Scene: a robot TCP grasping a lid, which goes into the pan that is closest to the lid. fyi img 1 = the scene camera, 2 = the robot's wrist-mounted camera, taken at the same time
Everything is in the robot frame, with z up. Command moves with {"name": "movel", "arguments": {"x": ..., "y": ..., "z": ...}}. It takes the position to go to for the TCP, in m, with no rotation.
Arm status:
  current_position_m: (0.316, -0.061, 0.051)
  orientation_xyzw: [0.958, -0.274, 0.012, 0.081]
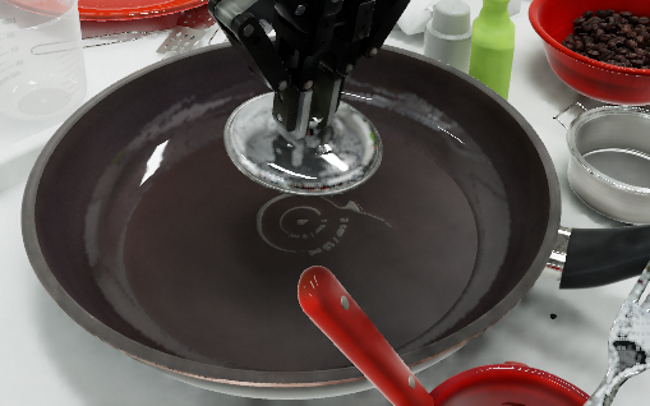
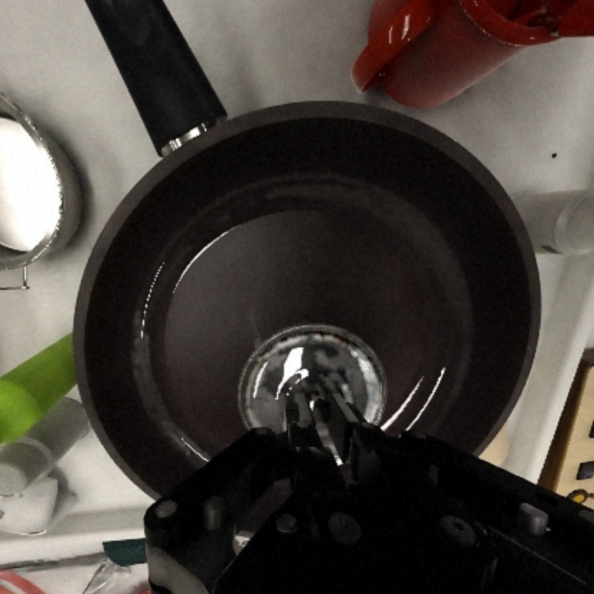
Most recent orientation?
[0.958, -0.274, 0.012, 0.081]

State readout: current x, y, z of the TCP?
(0.316, -0.061, 0.051)

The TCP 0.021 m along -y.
{"name": "movel", "arguments": {"x": 0.316, "y": -0.082, "z": 0.051}}

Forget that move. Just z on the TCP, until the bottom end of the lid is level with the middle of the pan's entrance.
{"name": "movel", "arguments": {"x": 0.316, "y": -0.061, "z": 0.038}}
